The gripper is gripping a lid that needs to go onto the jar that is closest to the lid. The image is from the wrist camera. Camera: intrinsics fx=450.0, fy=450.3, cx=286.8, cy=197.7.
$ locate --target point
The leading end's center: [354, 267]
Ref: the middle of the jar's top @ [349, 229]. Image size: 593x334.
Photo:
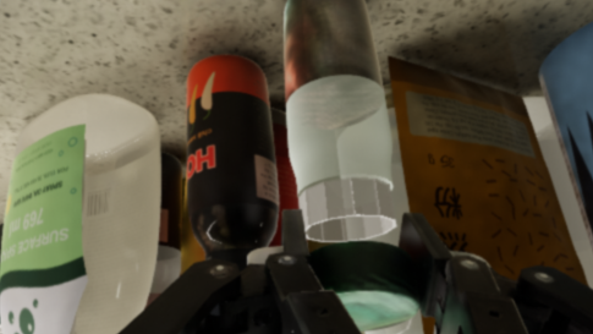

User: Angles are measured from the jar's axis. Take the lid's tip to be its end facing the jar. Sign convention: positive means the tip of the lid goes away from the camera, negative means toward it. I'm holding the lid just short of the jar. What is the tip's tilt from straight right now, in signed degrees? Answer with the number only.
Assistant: 14
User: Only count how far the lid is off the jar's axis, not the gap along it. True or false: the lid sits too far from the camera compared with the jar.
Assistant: False
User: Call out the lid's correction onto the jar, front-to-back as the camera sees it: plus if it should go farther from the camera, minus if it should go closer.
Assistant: +3.2 mm
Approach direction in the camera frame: [-0.07, -0.93, 0.35]
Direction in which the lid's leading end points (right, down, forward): [-0.01, -0.83, 0.56]
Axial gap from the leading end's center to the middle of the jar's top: 15.1 mm
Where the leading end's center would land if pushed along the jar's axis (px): [349, 227]
